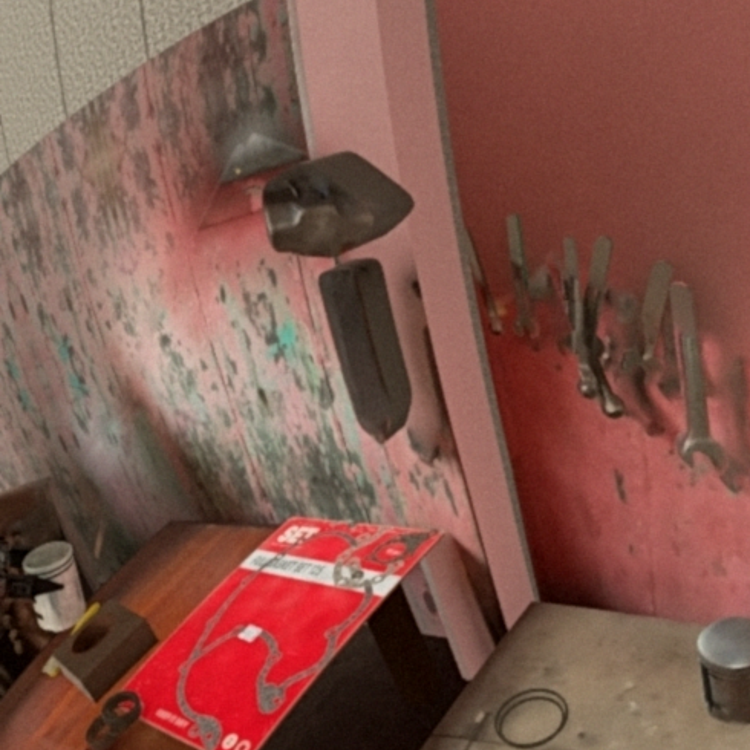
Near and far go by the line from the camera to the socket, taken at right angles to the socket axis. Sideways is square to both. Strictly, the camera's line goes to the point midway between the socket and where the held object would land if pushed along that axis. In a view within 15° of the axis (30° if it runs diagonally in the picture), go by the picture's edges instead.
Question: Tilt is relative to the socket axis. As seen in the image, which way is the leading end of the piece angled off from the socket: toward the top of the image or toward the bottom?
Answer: bottom
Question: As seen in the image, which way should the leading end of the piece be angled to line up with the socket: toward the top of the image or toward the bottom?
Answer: top
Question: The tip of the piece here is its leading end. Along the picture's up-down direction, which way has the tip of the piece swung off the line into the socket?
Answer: Downward
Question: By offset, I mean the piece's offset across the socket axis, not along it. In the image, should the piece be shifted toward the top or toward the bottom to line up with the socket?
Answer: Toward the top
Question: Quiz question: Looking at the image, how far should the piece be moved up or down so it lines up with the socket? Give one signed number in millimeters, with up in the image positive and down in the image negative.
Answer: +16.5 mm
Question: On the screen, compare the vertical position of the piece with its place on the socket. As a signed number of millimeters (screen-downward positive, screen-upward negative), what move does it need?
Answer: -16.5 mm
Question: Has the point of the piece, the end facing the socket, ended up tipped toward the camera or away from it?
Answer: Away from it
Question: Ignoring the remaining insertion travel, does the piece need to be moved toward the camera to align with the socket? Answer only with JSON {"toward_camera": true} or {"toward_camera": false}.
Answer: {"toward_camera": true}
